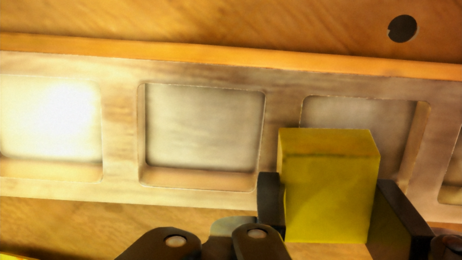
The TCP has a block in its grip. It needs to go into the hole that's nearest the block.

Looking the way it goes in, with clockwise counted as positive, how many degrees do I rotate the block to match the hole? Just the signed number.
+3
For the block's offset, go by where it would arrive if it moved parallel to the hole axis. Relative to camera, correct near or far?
Near
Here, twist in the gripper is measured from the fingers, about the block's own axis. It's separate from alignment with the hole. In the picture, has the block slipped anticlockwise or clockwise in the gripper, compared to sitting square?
anticlockwise
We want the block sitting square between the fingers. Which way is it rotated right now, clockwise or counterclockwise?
Right now it's rotated counterclockwise, by 3°.
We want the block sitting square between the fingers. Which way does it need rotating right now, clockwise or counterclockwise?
It needs rotating clockwise, by 3°.
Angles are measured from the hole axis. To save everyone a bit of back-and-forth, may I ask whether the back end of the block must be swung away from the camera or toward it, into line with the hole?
Away
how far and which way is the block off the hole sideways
13 mm left
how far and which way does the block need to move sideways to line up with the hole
13 mm right
